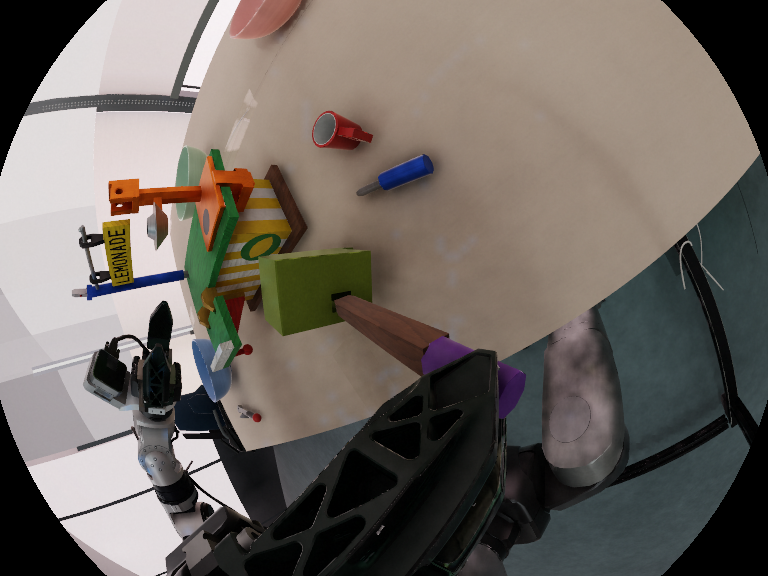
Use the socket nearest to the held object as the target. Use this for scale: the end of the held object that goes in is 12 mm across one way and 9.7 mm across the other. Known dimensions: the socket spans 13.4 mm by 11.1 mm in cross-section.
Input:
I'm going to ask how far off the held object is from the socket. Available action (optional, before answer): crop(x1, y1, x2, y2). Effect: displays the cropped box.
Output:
crop(300, 270, 410, 380)
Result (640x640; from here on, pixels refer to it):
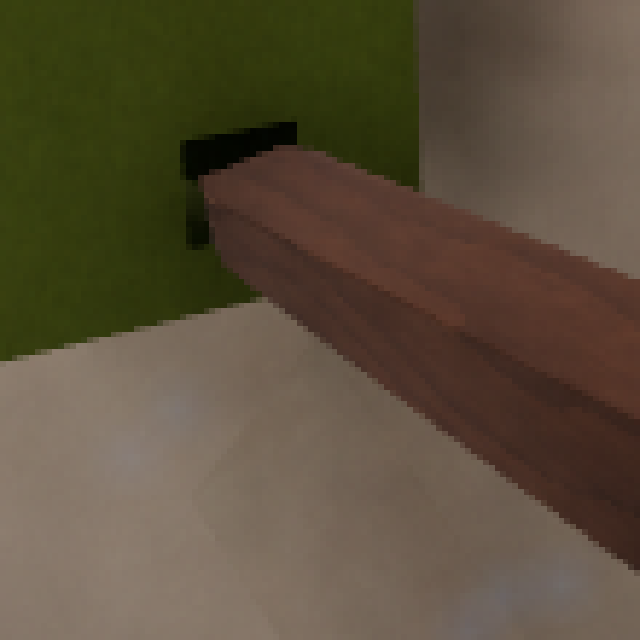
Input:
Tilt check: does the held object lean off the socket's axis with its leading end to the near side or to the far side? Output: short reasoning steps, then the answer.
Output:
Leading end at x=246, y=193
50 mm back along its center line: x=560, y=373
If it were straight, that would be at x=617, y=330
The difference has a component of 36.3 px to the near side
At about 10.05 px/mm, that's 36.3 / 10.05 = 3.6 mm
Its back end leans asin(3.6 / 50) = 4° that way, so its leading end points to the far side
=> far side
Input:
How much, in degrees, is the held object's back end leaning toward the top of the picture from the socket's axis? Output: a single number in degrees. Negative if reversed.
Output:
-5
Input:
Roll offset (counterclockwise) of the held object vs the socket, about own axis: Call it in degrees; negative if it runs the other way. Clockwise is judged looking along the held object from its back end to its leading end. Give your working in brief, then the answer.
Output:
Across its leading end, its midline runs from x=201, y=211 to x=290, y=176
Matched to the socket, that would run from x=200, y=201 to x=292, y=185
So it's rolled about 12° counterclockwise
=> 12
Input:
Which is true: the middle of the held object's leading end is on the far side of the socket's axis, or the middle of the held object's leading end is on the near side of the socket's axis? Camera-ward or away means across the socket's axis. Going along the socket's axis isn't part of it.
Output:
near side
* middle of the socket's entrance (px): x=243, y=184
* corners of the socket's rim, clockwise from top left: x=181, y=141, x=296, y=120, x=301, y=224, x=188, y=249
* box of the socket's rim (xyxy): [181, 120, 301, 249]
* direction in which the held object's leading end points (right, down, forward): [-0.55, -0.20, 0.81]
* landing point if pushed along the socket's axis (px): x=194, y=174
